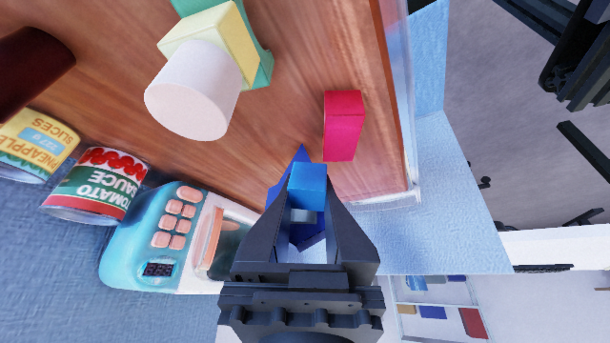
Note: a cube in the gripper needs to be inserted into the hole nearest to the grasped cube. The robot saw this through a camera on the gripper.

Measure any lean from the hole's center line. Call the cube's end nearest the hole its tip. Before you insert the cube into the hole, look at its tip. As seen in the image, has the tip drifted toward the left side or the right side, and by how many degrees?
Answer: The left side, 5 degrees

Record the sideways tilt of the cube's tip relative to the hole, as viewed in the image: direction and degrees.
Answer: Left, 5°

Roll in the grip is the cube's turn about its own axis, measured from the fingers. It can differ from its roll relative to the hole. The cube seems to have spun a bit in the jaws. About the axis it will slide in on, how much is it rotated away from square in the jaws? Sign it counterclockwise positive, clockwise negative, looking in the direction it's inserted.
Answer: -6°

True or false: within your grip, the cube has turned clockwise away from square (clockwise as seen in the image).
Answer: True

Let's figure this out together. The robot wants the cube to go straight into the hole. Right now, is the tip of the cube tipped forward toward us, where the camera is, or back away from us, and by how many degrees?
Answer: Forward toward us, 9 degrees.

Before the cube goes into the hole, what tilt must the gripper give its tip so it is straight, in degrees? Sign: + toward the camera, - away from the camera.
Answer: -9°

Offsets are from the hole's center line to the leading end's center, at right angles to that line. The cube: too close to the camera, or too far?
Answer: Too far

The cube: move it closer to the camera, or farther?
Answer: Closer

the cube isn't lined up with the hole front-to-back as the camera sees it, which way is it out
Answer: back, away from the camera

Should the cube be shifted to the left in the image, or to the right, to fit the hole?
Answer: It should be shifted to the left.

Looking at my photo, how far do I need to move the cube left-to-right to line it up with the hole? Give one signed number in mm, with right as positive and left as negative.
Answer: -11.4 mm

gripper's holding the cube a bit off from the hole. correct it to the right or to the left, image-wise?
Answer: to the left

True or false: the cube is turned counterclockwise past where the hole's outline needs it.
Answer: False

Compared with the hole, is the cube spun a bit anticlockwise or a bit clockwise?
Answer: clockwise

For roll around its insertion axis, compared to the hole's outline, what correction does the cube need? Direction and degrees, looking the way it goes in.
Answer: Counterclockwise 5°
